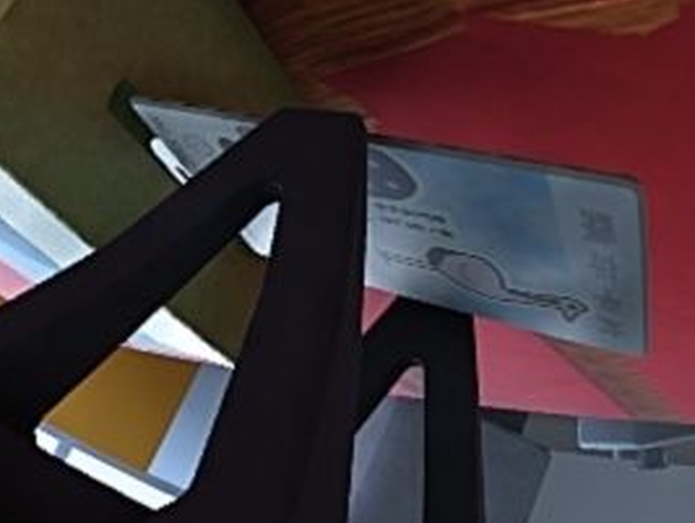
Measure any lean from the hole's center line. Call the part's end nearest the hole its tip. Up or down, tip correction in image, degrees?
Down 3.9°
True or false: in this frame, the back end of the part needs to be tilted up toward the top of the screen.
True
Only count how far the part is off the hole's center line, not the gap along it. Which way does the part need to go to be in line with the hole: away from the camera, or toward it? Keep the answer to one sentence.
It needs to go away from the camera.
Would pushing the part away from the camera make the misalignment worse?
No
